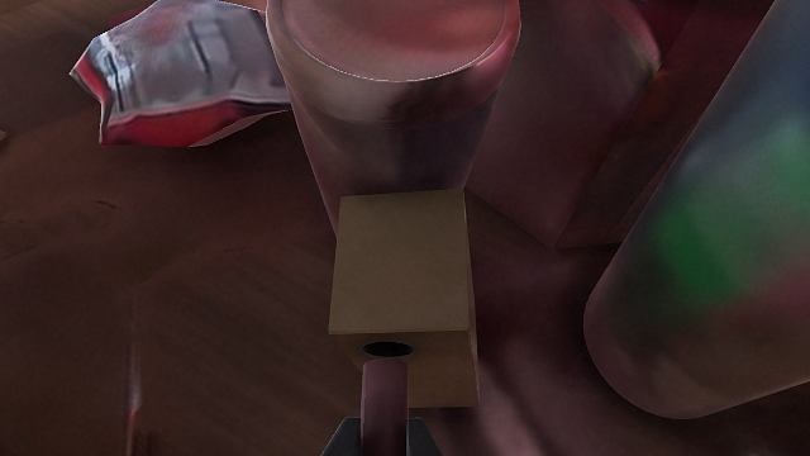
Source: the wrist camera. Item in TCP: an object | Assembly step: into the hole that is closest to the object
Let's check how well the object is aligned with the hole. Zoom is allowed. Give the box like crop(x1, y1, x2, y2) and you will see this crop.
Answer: crop(270, 286, 440, 456)
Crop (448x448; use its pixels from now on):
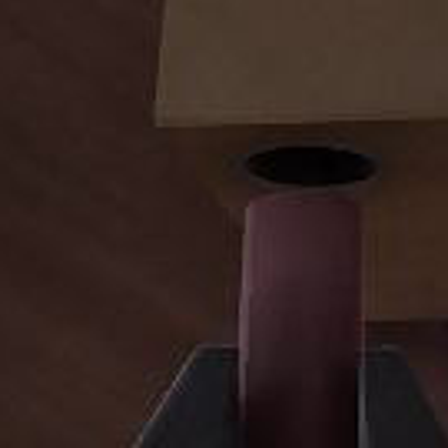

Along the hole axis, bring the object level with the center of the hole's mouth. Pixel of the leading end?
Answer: [306, 161]

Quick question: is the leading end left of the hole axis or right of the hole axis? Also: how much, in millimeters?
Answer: left, 0.4 mm

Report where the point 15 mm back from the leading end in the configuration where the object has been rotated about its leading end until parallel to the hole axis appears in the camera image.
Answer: [297, 402]

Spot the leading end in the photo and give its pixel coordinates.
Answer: [304, 212]

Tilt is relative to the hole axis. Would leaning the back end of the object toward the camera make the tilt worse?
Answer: Yes

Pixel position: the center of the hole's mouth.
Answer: [310, 167]

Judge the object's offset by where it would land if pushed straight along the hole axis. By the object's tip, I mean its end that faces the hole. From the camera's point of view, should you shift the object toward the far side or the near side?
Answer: The far side

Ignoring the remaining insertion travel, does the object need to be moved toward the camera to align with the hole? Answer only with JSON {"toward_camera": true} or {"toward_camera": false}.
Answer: {"toward_camera": false}

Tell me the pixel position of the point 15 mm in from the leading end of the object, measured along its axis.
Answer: [299, 398]

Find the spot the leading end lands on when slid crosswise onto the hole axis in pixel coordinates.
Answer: [309, 217]
